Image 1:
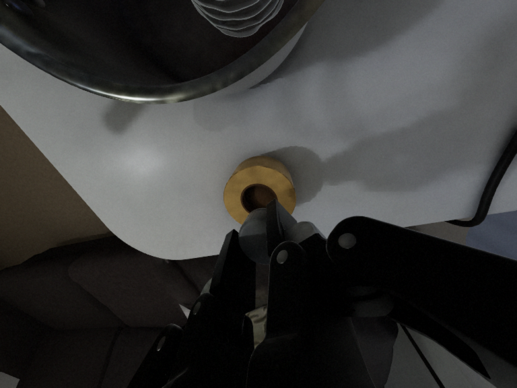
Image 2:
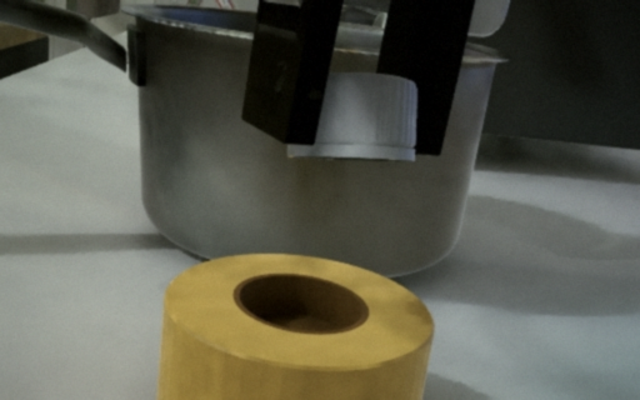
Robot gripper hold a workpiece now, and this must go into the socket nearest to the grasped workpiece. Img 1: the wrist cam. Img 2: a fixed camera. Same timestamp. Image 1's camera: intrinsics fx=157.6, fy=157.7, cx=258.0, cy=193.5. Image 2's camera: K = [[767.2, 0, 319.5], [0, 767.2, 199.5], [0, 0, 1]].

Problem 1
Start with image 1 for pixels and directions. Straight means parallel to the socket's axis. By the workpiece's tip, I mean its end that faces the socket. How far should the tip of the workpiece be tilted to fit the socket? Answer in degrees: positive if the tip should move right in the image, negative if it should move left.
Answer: -8°

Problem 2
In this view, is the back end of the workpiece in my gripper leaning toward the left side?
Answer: Yes

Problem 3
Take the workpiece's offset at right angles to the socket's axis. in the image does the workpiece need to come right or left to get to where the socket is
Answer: left

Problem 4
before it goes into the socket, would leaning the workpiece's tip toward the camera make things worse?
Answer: no
